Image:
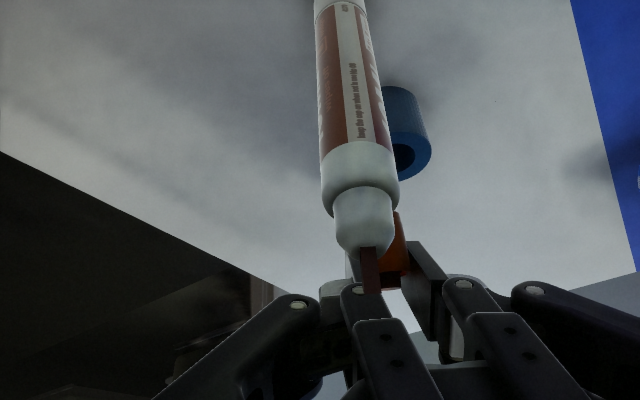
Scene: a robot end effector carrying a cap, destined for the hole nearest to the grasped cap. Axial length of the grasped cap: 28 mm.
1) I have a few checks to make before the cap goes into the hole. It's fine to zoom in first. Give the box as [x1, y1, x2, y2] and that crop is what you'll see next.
[220, 90, 470, 340]
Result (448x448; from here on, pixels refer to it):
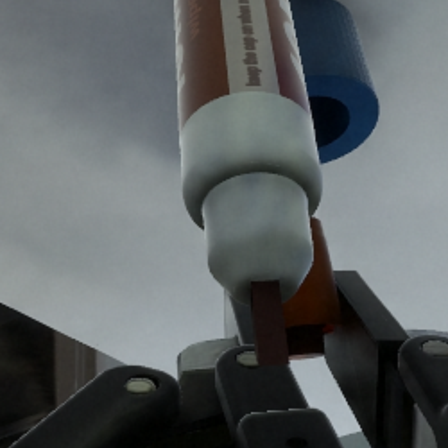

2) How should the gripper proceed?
Swing the cap's tail end 3° right and 17° towards the camera, pivoting on its leading end. Shift the cap 9.1 mm right and 1.4 mm towards the camera. Then guide it straight in.
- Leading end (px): (287, 226)
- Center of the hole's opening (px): (309, 124)
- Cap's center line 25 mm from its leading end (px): (301, 341)
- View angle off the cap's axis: 74°
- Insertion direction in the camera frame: [-0.06, -0.80, 0.59]
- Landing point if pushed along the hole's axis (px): (272, 135)
